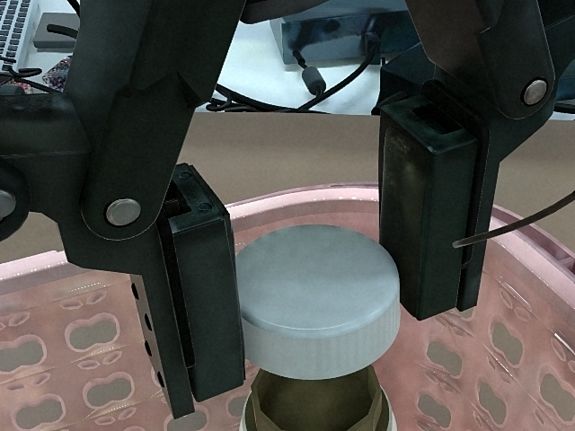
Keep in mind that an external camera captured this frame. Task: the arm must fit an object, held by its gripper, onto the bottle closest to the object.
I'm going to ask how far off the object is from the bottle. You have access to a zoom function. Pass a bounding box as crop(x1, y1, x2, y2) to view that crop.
crop(130, 121, 440, 431)
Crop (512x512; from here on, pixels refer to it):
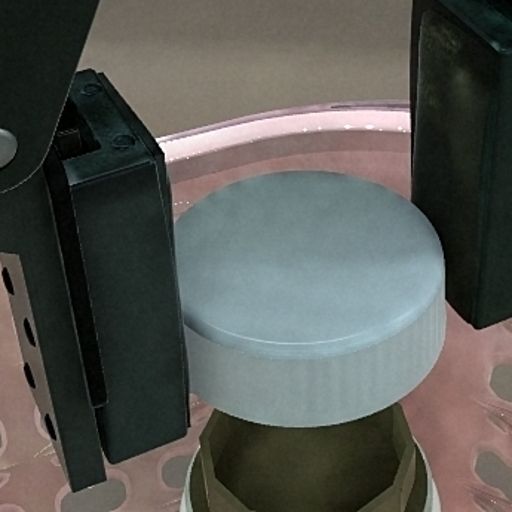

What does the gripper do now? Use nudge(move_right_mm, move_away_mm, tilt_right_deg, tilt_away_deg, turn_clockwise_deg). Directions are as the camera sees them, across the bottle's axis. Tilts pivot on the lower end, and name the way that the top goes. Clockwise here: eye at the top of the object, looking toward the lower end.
nudge(-0.3, 5.1, 0, 0, 0)

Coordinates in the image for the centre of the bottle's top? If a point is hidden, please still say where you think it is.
(306, 440)

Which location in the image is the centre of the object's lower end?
(302, 322)

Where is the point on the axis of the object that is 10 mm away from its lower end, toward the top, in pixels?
(300, 266)

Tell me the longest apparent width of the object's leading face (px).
284 px

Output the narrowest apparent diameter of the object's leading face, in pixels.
195 px

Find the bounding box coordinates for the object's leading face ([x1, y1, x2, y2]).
[161, 233, 444, 429]

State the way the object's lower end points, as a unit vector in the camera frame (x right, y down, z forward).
[0.05, 0.82, 0.57]

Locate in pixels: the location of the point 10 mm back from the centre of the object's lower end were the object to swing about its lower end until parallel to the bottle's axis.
(299, 265)

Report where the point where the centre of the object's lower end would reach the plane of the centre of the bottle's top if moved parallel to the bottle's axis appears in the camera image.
(309, 466)
